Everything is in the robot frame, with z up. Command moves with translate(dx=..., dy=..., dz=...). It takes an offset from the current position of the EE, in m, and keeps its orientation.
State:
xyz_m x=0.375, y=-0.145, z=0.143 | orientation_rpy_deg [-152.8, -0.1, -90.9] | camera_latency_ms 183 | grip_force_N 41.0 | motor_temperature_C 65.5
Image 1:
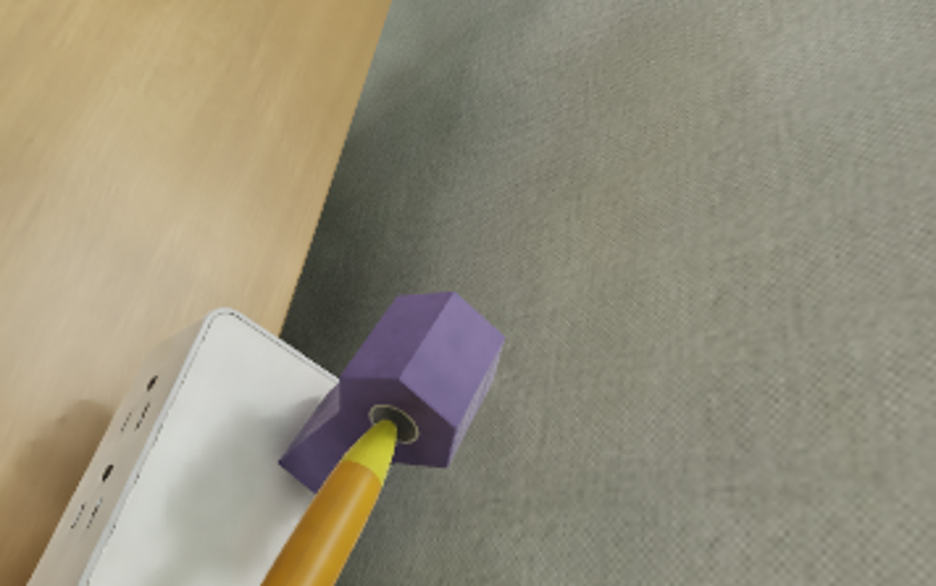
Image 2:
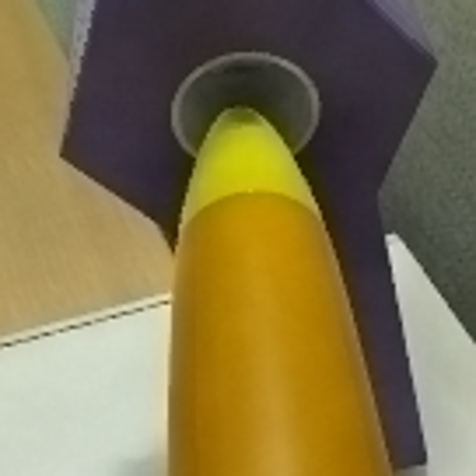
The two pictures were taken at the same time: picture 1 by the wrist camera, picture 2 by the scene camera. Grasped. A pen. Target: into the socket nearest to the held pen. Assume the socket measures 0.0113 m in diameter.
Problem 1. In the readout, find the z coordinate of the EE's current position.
0.143
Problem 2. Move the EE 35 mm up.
translate(dx=0.000, dy=0.000, dz=0.035)
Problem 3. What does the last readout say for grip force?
41.0 N
